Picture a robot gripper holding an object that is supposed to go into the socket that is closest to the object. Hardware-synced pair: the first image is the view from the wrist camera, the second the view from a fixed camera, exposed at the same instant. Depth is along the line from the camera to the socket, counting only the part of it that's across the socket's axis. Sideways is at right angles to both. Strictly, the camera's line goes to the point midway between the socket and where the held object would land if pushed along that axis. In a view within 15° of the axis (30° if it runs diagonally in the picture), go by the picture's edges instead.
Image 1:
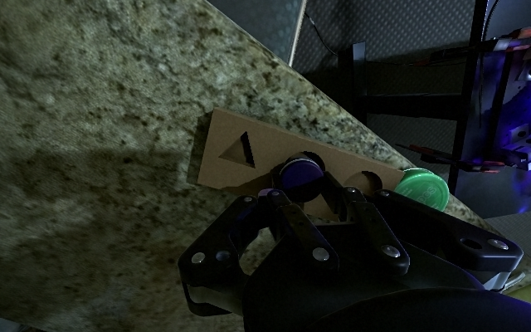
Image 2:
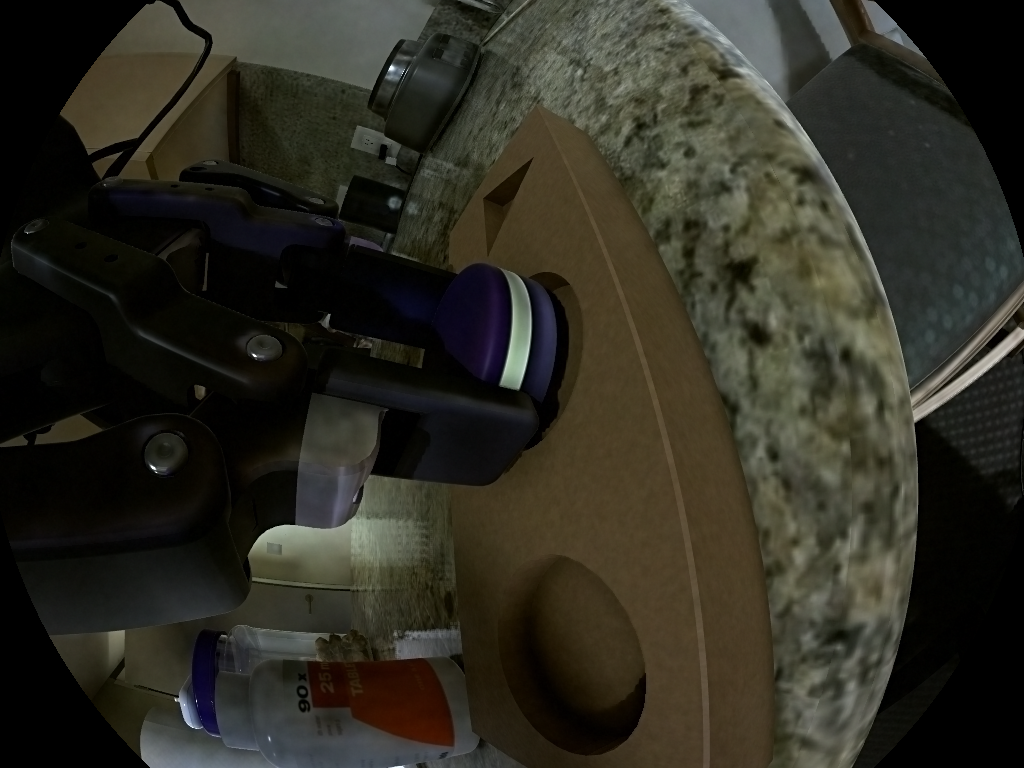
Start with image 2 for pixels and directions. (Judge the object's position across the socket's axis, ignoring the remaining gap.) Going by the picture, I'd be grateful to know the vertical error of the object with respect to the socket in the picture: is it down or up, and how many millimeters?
Down, 1.3 mm
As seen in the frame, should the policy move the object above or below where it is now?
Above
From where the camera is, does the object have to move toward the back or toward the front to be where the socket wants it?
front
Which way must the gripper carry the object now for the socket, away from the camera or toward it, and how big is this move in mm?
Toward the camera, 5.9 mm.
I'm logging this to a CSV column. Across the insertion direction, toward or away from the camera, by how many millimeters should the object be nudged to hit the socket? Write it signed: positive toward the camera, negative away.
5.9
